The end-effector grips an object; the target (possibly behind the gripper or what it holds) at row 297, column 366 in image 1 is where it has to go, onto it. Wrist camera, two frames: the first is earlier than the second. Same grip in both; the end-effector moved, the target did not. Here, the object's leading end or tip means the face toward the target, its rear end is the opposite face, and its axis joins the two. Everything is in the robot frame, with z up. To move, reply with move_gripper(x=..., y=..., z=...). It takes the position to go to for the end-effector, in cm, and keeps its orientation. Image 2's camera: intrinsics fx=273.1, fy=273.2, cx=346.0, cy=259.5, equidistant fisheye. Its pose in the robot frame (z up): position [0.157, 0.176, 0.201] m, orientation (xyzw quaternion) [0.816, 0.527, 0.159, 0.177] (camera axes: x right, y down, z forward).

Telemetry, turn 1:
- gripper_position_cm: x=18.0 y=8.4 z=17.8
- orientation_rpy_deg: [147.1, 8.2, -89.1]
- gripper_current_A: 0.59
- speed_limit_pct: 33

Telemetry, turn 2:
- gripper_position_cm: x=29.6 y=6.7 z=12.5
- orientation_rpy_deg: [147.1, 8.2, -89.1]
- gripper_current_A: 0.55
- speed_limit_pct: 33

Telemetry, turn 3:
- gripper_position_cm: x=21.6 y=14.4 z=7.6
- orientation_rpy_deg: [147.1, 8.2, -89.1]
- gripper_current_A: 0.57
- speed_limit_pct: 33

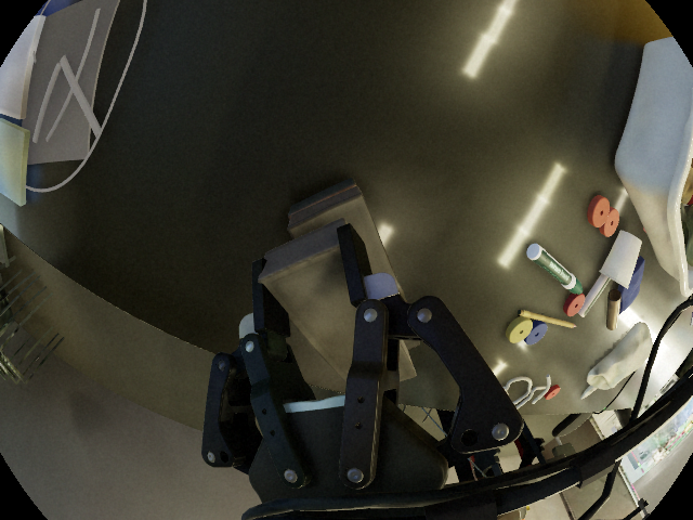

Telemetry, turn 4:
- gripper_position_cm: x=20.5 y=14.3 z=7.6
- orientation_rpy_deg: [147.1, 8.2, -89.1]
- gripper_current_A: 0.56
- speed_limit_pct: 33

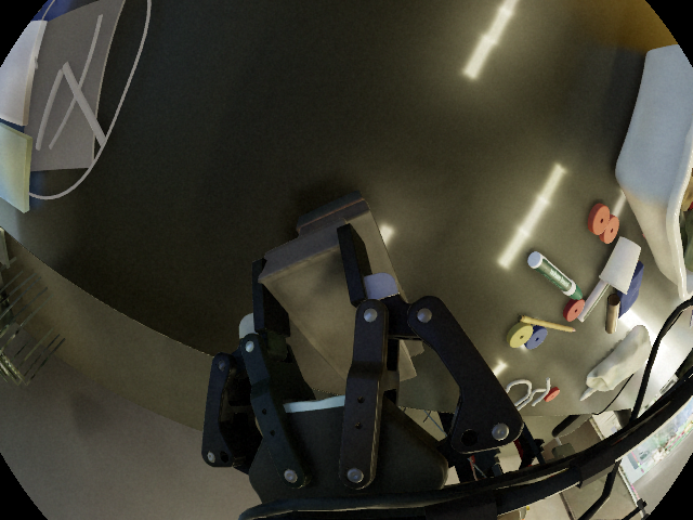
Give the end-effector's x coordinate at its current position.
20.5 cm
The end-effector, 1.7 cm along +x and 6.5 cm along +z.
move_gripper(x=22.2, y=14.3, z=14.1)
